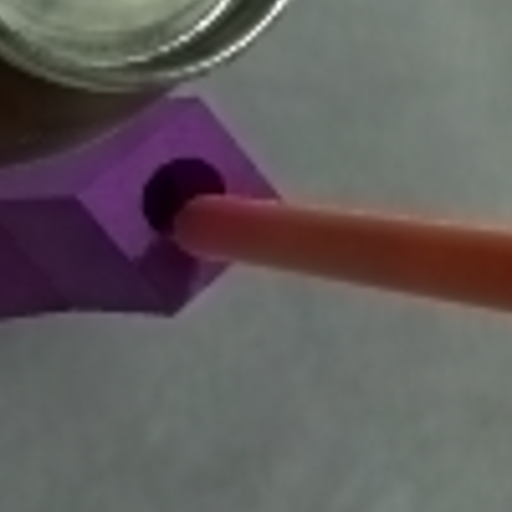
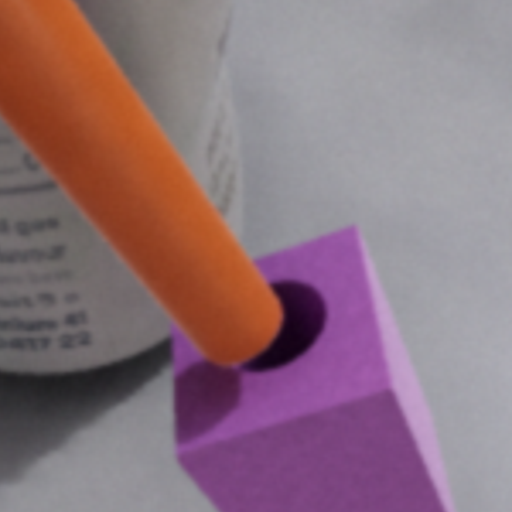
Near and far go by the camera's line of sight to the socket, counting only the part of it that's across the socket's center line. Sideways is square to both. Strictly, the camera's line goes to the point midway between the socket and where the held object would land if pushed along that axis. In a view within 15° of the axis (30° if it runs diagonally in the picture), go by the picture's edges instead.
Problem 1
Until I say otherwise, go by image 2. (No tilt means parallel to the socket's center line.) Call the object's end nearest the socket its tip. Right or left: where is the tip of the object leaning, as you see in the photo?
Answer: right

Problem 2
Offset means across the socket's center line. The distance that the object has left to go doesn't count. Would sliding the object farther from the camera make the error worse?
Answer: No

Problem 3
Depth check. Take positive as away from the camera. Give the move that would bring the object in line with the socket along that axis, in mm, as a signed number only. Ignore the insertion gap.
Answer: +3

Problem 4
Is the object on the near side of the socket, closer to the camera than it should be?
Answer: Yes

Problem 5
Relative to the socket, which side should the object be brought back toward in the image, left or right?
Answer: Right

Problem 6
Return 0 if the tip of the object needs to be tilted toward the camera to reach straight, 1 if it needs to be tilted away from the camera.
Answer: 1

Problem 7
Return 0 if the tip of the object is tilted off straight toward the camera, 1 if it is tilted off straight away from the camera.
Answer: 0
